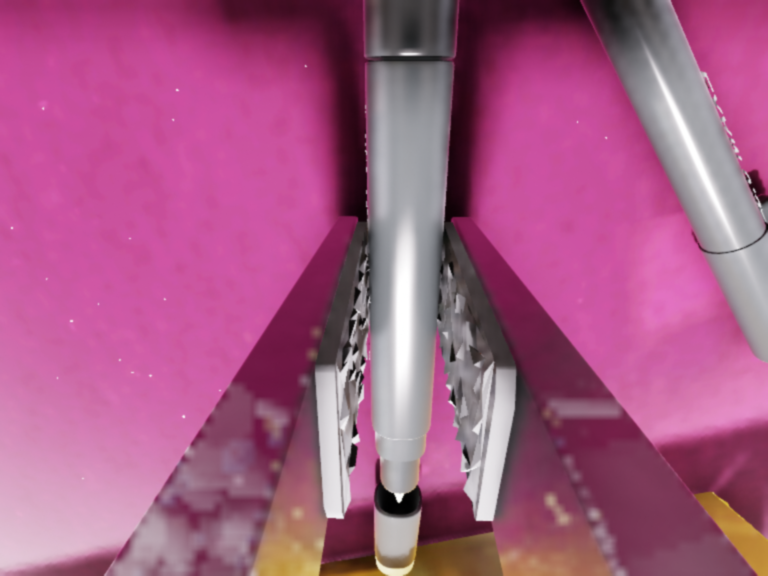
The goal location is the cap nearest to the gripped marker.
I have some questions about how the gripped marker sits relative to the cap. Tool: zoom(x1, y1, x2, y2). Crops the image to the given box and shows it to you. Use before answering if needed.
zoom(340, 410, 480, 550)
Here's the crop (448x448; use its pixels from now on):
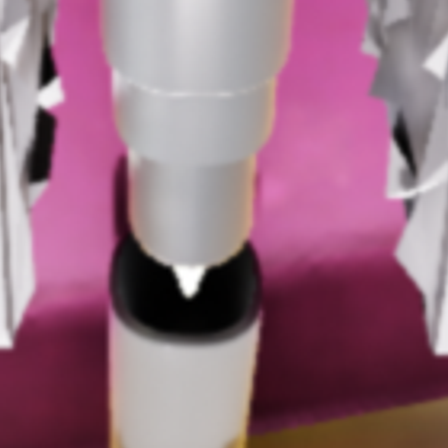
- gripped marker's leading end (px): [188, 289]
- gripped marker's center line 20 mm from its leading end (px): [192, 119]
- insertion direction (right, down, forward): [-0.02, 0.91, 0.42]
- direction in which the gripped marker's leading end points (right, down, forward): [0.00, 0.90, 0.44]
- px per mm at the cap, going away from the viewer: 9.8
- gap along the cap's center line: 0.9 mm
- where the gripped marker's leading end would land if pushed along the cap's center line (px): [188, 297]
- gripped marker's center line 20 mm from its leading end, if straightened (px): [198, 114]
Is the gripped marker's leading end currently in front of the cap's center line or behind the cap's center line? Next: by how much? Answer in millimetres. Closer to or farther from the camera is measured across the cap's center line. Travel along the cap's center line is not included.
2.3 mm in front
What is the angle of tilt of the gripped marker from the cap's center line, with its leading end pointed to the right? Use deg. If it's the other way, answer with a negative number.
+1
